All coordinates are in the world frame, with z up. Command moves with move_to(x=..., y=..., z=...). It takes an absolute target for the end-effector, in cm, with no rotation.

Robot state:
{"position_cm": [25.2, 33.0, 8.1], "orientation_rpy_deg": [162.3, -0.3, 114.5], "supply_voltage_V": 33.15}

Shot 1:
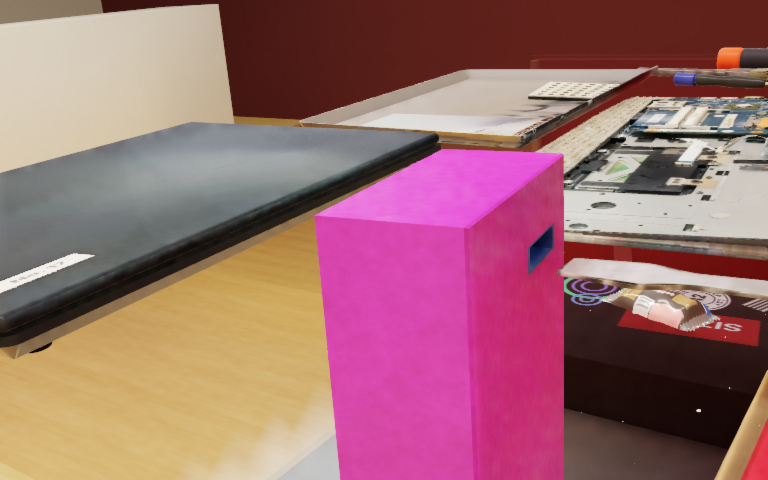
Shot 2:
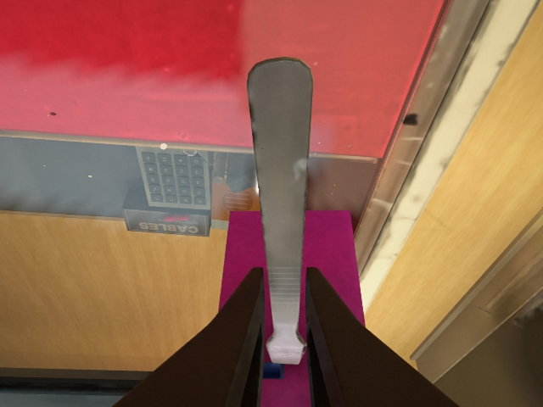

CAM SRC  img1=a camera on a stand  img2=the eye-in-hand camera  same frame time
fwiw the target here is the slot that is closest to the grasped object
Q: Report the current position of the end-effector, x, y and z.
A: [25.2, 33.0, 8.1]
